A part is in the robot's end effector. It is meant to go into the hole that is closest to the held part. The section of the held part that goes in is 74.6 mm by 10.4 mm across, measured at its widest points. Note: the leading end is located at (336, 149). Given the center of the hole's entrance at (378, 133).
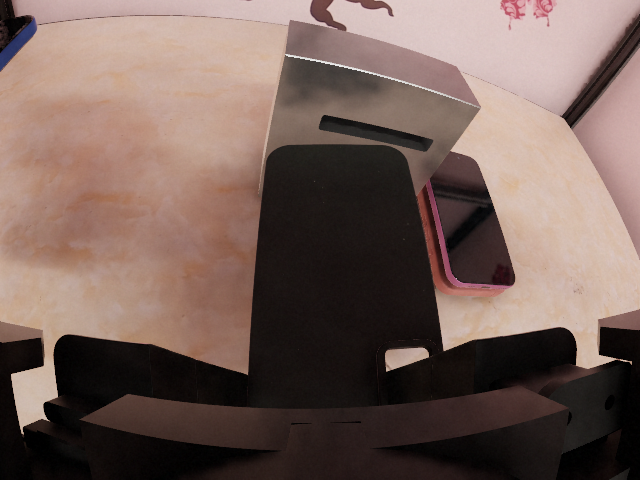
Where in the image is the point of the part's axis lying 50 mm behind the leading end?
(341, 225)
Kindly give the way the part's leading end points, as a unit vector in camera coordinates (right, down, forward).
[-0.01, -0.86, 0.51]
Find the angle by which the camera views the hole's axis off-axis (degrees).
42°
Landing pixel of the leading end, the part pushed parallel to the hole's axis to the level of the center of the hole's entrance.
(333, 119)
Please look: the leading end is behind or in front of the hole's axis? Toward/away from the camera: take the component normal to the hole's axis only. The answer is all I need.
In front
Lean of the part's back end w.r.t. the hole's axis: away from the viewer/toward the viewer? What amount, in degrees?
0°
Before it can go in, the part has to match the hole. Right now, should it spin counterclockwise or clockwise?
clockwise
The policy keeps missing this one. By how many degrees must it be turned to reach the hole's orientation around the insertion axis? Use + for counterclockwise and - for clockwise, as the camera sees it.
-14°
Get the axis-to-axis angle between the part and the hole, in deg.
1°
